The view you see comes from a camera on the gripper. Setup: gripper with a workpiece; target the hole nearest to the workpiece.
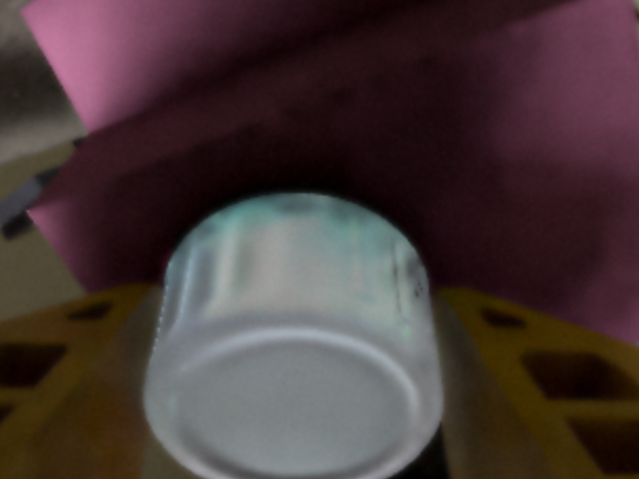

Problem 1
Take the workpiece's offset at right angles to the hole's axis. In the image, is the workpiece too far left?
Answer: No
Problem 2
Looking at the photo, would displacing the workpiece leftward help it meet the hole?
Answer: Yes
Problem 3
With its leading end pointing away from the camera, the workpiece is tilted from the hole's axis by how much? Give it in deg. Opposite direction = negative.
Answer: -4.0
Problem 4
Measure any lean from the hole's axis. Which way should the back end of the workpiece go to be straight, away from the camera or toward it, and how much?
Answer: Toward the camera, 4.0 degrees.
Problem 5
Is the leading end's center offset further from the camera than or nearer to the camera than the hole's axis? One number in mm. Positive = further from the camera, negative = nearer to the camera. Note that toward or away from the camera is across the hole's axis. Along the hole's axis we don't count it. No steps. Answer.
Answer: -3
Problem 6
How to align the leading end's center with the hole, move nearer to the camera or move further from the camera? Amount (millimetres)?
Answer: 3 mm further
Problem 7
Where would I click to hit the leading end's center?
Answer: x=296, y=298
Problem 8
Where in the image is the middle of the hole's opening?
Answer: x=292, y=301
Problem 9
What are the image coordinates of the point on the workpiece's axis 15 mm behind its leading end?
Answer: x=294, y=371
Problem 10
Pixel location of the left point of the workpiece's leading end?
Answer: x=165, y=295
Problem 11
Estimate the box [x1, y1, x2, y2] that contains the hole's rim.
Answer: [155, 183, 429, 398]
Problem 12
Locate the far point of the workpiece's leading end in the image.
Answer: x=293, y=385
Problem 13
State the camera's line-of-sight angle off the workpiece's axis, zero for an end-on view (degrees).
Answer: 45.2
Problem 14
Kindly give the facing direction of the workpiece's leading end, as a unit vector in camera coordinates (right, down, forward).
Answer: [0.01, -0.48, 0.88]
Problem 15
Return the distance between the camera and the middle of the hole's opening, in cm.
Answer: 11.1 cm
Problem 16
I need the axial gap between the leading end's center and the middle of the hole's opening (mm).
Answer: 3
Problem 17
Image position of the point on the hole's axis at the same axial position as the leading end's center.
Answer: x=292, y=313
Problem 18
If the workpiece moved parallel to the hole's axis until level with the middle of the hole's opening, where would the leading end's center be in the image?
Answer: x=296, y=287
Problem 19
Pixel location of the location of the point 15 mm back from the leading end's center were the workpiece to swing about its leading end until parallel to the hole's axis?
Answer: x=294, y=366
